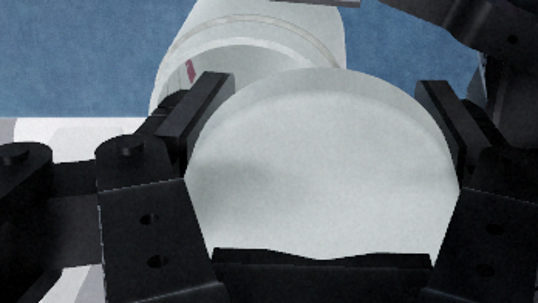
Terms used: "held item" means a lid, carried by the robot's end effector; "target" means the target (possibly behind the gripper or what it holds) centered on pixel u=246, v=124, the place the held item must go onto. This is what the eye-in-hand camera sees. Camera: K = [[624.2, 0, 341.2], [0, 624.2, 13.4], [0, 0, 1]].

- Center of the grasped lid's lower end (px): x=322, y=182
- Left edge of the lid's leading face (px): x=191, y=165
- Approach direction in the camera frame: [0.00, -0.41, 0.91]
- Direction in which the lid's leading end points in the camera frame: [-0.01, -0.39, 0.92]

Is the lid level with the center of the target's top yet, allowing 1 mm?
No
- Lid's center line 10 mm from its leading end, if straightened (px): x=320, y=217
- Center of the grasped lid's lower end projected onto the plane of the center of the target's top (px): x=324, y=126

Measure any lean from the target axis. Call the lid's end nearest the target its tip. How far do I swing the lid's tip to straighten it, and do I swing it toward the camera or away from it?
2°, toward the camera

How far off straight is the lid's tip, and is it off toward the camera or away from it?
2°, away from the camera
